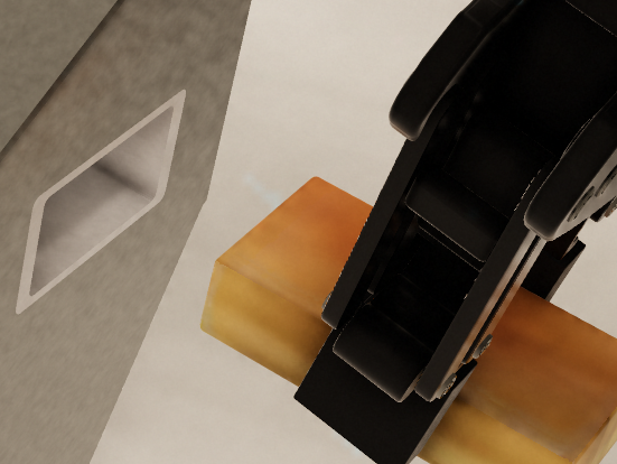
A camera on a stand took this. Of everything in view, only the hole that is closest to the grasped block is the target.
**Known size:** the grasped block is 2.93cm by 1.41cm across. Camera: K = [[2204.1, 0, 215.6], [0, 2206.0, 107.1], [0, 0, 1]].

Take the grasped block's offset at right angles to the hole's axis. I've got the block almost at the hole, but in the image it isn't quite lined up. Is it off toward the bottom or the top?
top
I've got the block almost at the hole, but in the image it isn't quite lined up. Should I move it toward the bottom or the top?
bottom
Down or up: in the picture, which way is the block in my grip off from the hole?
up
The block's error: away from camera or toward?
Toward the camera.
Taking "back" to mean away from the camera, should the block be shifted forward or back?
back
